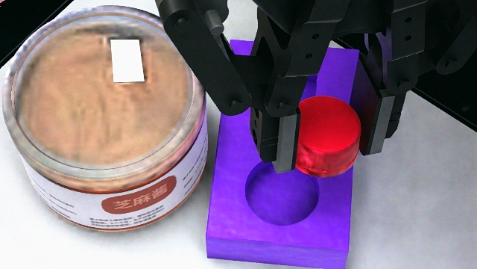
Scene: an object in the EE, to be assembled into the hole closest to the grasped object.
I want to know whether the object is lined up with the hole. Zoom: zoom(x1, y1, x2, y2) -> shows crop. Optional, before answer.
zoom(180, 9, 440, 269)
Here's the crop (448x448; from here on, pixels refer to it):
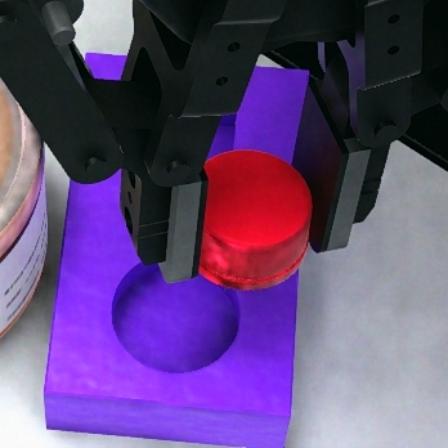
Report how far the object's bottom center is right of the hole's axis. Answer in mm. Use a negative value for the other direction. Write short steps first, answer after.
Bottom at (243, 237), hole at (175, 311)
Gap along the axis ≈ 37.1 mm
Pushed straight in, it lands at (233, 306)
Its miss has a component of 56.8 px right
Scale that way ≈ 3.99 px/mm
Offset = 56.8 / 3.99 = 14.2 mm
=> 14.2
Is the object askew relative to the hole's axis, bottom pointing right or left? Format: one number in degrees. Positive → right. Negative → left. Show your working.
Bottom at (243, 237)
10 mm back along its center line: (247, 210)
If it were straight, that would be at (246, 217)
The difference has a component of 0.4 px right
At about 4.4 px/mm, that's 0.4 / 4.4 = 0.1 mm
Its top leans asin(0.1 / 10) = 1° that way, so its bottom points left
=> -1
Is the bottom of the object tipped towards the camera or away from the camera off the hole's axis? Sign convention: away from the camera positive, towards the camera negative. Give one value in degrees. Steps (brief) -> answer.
If it were straight, the object would be seen about 28° from end-on
It's seen about 39° from end-on
Its top leans 39 - 28 = 11° away from the camera, so its bottom points towards the camera
=> -11
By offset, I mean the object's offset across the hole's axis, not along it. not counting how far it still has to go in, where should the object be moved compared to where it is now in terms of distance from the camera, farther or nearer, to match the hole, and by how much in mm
nearer, 3.3 mm
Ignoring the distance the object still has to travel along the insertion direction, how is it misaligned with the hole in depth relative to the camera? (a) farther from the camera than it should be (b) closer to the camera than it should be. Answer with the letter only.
a
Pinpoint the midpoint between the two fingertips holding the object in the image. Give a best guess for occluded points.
(245, 218)
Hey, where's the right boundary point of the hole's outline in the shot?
(242, 319)
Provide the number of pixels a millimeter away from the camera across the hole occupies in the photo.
3.6
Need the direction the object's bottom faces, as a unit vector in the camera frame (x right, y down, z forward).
[-0.03, 0.63, 0.77]
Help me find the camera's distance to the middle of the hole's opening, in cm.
44.6 cm
